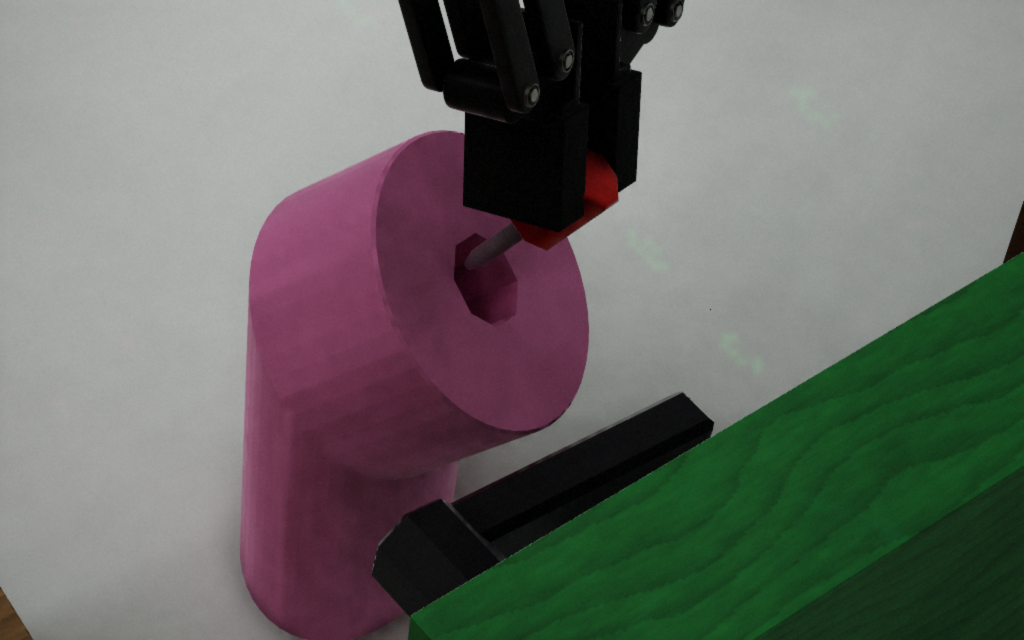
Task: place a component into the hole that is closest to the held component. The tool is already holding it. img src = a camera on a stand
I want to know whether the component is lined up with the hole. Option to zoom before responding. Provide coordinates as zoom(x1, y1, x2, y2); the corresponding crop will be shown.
zoom(350, 70, 730, 450)
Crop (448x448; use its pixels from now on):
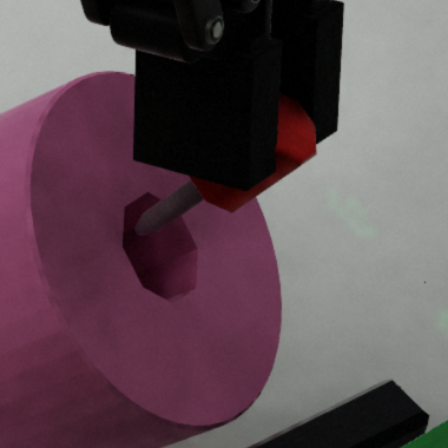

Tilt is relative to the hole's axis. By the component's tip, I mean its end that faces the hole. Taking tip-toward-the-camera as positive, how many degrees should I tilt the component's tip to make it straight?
2 degrees

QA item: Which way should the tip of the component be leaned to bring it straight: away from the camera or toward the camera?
The tip should be leaned 2° toward the camera.
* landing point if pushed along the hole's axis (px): [120, 238]
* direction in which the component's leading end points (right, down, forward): [-0.64, 0.43, 0.64]
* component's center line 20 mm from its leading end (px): [228, 167]

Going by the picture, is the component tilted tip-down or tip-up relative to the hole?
tip-down

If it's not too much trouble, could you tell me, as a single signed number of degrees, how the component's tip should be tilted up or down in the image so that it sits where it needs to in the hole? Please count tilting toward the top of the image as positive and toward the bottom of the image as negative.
+10°

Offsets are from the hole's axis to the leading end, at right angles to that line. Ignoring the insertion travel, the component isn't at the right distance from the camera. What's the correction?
Move it farther from the camera.

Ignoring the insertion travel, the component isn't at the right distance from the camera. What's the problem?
It's too close to the camera.

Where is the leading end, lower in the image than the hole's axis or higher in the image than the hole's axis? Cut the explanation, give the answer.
higher

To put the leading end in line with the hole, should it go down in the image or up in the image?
down
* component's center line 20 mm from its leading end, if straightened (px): [242, 187]
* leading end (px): [137, 231]
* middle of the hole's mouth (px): [160, 247]
